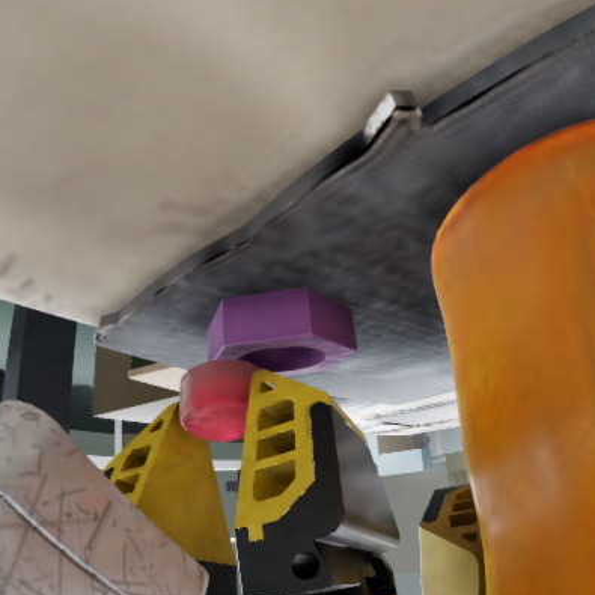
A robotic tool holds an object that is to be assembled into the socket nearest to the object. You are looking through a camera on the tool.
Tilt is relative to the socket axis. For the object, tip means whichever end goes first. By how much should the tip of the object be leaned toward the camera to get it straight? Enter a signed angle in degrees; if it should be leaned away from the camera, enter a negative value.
19°

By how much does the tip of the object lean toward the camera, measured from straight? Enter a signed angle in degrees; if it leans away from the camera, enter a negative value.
-19°
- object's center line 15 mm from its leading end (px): (226, 419)
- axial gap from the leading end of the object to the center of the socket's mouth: 7.8 mm
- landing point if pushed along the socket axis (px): (223, 362)

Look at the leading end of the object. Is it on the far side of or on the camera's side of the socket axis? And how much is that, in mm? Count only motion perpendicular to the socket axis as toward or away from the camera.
camera's side, 2.3 mm
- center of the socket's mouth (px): (280, 360)

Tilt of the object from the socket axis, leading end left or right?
left

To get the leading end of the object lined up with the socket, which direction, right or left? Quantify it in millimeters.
right, 21.3 mm

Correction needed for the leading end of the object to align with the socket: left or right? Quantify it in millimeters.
right, 21.3 mm
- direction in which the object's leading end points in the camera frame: [-0.08, -0.76, 0.64]
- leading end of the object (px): (224, 382)
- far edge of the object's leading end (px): (228, 403)
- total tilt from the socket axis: 19°
